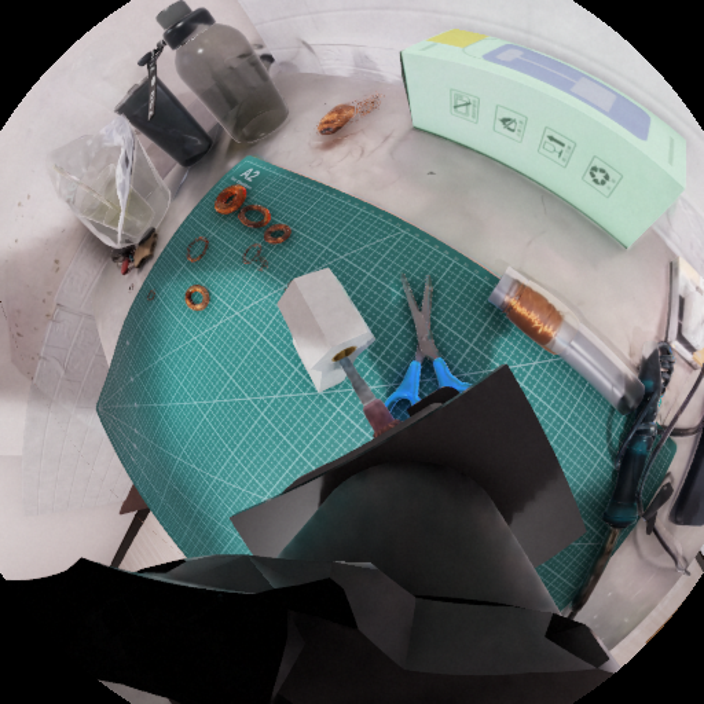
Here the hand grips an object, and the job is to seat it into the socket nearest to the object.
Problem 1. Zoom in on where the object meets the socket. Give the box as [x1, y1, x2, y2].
[280, 310, 420, 450]
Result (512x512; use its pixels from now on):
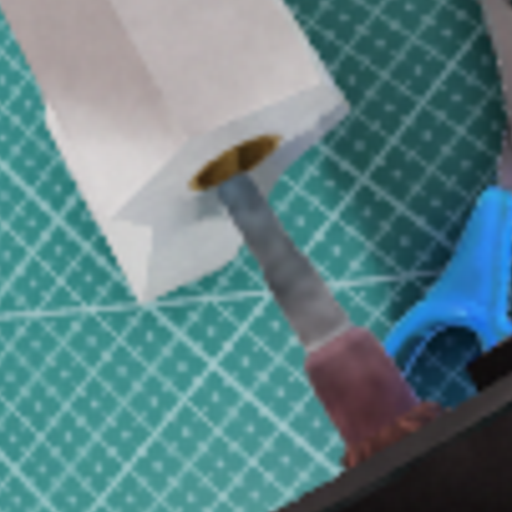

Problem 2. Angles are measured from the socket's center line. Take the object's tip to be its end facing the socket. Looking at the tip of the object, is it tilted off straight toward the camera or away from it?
Toward

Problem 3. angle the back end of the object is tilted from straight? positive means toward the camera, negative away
-7°

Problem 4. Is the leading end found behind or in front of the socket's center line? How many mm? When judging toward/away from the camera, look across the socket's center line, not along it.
Can't tell exactly from this view: probably between 1.0 mm in front and 11.0 mm behind. I'd look again from closer, or from another side.
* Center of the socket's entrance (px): (235, 162)
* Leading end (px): (230, 179)
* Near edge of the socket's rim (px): (229, 151)
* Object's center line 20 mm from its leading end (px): (296, 286)
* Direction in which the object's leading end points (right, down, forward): [-0.52, -0.84, 0.15]
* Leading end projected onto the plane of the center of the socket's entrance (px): (224, 169)
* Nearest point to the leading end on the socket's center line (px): (241, 172)
